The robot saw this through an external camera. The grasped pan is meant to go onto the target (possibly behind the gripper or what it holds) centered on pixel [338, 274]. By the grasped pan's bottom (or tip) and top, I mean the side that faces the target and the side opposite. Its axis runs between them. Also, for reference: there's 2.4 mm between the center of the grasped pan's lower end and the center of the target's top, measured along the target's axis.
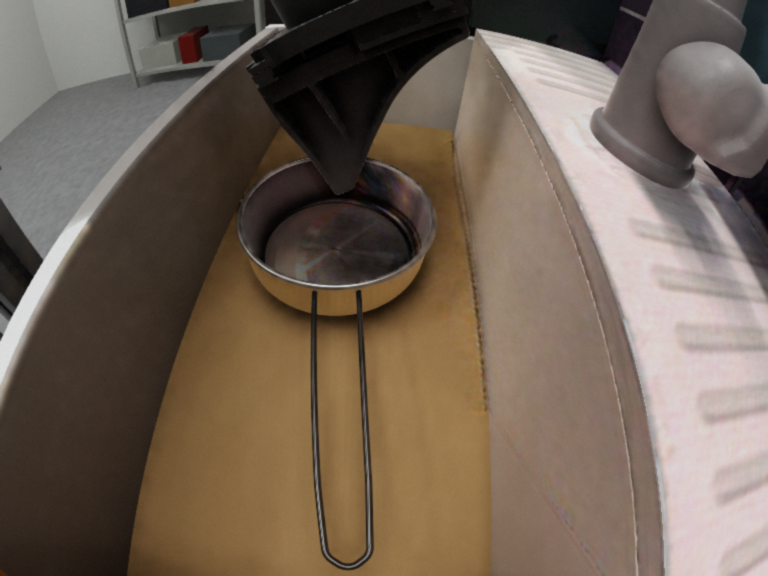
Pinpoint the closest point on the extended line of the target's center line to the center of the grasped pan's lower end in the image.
(338, 271)

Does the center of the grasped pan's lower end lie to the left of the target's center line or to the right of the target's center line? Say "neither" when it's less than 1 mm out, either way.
neither

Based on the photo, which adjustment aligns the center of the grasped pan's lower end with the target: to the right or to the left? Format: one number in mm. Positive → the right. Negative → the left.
0.4

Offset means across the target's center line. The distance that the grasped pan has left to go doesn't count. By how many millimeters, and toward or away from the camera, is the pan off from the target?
15.3 mm away from the camera.

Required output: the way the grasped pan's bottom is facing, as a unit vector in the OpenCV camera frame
[-0.10, 0.60, 0.79]

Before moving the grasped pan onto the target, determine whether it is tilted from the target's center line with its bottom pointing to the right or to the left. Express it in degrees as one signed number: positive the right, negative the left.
-2

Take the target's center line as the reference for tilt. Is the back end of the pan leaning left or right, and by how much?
Right, 2°

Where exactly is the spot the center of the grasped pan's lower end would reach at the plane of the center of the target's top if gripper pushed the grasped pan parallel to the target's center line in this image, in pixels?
(336, 253)

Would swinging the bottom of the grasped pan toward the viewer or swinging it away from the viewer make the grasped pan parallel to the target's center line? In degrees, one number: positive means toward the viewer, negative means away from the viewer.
0

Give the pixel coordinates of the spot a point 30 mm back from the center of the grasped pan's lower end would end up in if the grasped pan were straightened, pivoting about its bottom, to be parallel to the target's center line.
(334, 209)

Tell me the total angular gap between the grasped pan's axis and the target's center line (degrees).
2°
